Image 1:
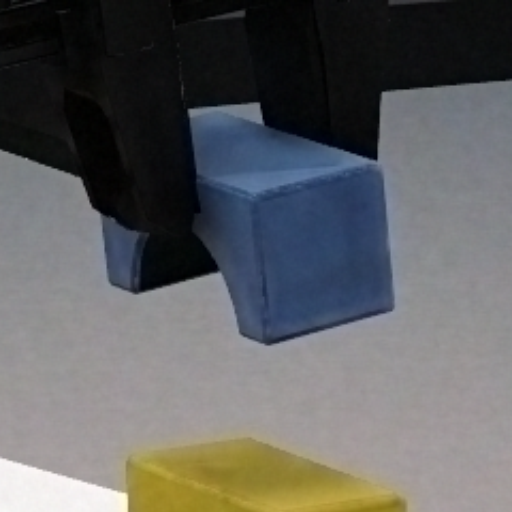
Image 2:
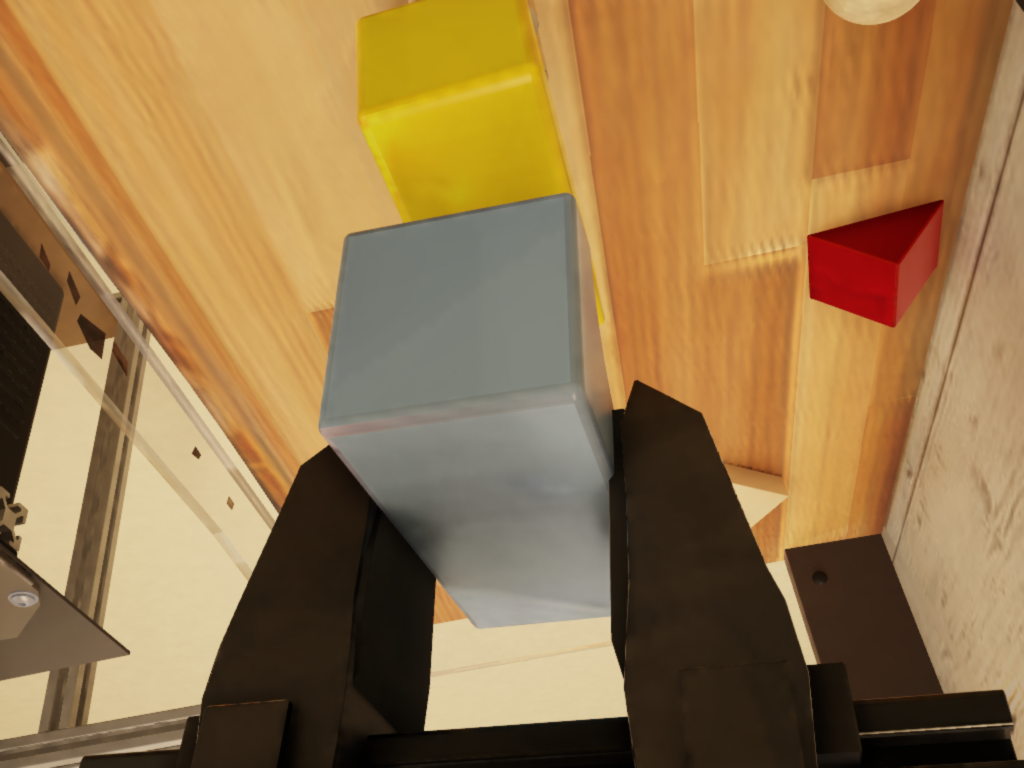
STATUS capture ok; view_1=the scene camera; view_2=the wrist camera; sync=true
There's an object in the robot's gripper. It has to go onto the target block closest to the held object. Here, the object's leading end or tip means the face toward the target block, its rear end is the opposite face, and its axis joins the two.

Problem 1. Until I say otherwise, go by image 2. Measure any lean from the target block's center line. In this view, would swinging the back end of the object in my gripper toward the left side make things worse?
Yes
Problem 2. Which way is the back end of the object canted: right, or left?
It's canted left.
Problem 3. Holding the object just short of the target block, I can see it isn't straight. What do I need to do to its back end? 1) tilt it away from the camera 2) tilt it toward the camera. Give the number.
2
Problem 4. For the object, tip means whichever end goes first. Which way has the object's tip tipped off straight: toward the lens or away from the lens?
Toward the lens, by 3.4°.
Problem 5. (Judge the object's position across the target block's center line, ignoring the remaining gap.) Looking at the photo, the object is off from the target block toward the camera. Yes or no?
Yes
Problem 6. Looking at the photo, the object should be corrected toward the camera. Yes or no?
No
